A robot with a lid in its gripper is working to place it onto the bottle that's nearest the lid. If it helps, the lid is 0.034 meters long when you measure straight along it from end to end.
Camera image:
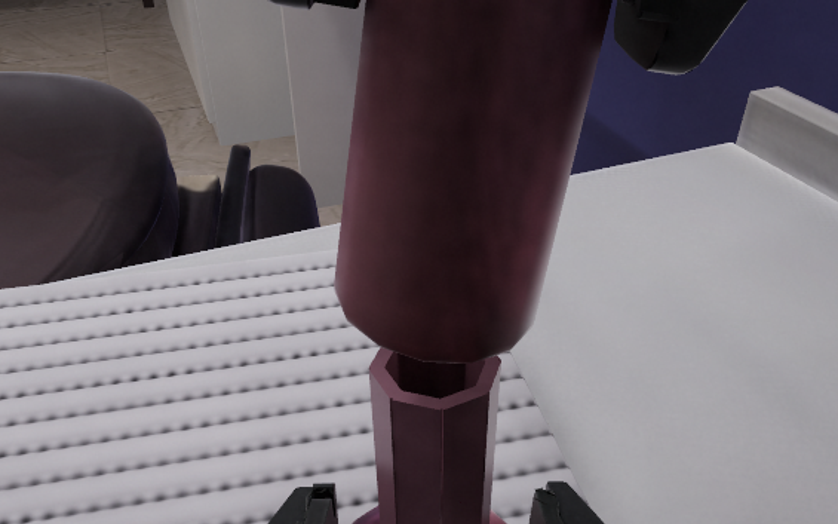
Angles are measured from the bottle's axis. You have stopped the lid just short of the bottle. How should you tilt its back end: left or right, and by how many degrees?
Left, 8°
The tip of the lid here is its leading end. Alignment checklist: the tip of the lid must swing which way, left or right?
right
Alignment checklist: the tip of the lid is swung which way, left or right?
left
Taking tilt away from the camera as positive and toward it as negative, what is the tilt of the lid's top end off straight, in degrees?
+2°
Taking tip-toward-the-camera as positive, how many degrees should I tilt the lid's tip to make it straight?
-2 degrees
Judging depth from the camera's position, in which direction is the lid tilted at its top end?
Away from the camera's position
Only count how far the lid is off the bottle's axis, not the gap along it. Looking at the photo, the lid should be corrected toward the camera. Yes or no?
No
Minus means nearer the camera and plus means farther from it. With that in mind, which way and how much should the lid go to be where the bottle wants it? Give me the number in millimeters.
+4.8 mm
